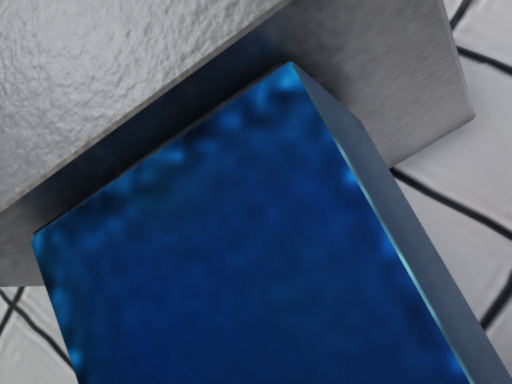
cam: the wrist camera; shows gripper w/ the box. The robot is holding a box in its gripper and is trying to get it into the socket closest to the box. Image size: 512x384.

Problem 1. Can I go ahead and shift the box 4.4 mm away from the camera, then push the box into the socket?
Yes. It's already straight, so go ahead.

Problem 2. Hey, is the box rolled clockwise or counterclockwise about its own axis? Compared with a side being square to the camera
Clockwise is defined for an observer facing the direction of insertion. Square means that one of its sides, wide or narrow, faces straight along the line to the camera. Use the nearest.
Counterclockwise

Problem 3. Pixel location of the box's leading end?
(203, 169)

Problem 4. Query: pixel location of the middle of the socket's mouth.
(203, 171)

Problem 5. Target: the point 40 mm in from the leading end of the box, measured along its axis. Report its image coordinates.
(300, 378)

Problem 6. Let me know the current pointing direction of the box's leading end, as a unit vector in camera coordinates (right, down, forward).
[-0.42, -0.85, 0.31]

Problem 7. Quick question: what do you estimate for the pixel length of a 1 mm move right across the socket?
5.3

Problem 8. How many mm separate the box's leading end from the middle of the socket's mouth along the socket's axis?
1.3 mm

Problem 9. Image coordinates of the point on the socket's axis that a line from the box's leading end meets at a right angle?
(206, 177)

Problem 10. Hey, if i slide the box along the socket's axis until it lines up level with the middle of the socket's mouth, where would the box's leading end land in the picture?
(200, 163)

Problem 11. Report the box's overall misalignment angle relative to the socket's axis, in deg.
1°
